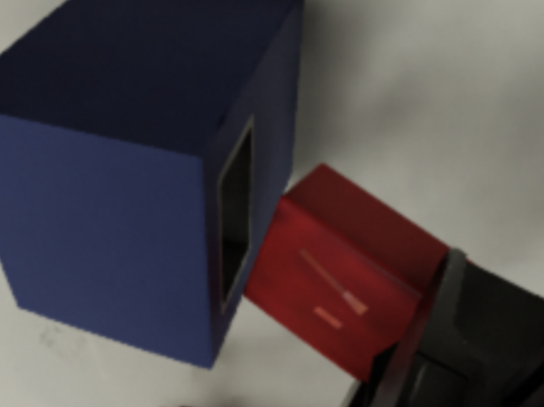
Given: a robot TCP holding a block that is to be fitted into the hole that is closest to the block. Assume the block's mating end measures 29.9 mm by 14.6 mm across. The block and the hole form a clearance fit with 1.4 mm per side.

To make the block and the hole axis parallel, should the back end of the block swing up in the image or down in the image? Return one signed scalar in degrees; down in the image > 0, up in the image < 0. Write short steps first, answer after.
Leading end at (278, 229)
30 mm back along its center line: (406, 321)
If it were straight, that would be at (432, 262)
The difference has a component of 63.0 px down in the image
At about 5.37 px/mm, that's 63.0 / 5.37 = 11.7 mm
Its back end leans asin(11.7 / 30) = 23° that way, so its leading end points up in the image
Answer: -23

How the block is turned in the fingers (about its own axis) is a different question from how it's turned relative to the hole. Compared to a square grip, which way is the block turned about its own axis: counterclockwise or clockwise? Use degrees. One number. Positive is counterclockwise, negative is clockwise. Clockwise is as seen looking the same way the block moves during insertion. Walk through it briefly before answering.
Across its leading end, its midline runs from (256, 248) to (297, 211)
Square in the fingers, that would run from (256, 247) to (297, 212)
So it's rolled about 2° counterclockwise
Answer: +2

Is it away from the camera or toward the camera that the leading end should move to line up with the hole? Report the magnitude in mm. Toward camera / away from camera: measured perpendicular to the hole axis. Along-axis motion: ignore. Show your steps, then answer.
Leading end at (278, 229), hole at (236, 219)
Gap along the axis ≈ 7.7 mm
Pushed straight in, it lands at (239, 220)
Its miss has a component of 3.0 px away from the camera
Scale that way ≈ 1.13 px/mm
Offset = 3.0 / 1.13 = 2.7 mm
Answer: toward, 2.7 mm

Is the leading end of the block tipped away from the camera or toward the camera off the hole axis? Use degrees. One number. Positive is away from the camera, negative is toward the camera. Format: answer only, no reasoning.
+4
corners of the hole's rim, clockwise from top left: (251, 124), (249, 246), (223, 306), (220, 183)
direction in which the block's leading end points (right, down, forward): [-0.78, -0.55, 0.31]
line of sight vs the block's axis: 78°
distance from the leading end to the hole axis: 2.6 mm
